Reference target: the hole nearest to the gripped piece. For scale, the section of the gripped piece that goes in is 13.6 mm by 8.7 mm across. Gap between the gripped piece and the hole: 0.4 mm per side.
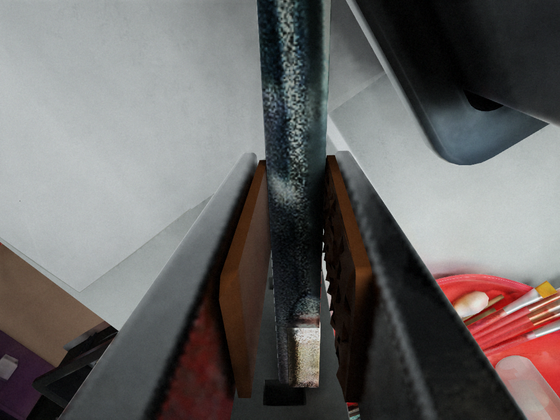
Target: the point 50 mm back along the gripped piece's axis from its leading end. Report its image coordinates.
(297, 262)

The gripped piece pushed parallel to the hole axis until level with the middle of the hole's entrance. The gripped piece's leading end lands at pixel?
(299, 378)

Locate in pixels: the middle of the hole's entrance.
(284, 392)

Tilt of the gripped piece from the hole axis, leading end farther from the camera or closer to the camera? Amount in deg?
0 degrees

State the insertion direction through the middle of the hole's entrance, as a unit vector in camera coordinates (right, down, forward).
[0.03, 0.88, 0.46]

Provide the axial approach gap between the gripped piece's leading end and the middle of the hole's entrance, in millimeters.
0.6 mm

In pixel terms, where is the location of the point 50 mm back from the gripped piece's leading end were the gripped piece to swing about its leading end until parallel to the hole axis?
(298, 262)

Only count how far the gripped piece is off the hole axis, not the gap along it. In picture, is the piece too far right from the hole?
Yes

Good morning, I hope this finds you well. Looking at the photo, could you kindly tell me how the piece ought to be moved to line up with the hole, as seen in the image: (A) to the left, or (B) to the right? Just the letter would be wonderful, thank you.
A

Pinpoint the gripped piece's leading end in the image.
(299, 377)

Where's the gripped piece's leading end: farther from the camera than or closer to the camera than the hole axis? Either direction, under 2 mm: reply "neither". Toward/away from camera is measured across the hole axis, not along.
Farther

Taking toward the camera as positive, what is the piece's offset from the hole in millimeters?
-4.8 mm

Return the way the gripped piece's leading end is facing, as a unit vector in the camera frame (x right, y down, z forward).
[0.03, 0.89, 0.46]

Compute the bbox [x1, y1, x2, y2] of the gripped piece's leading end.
[280, 367, 318, 388]

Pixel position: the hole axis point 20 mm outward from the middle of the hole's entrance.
(282, 351)

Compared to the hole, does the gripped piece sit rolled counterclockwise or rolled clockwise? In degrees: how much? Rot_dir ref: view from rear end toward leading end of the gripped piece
Clockwise, 2 degrees
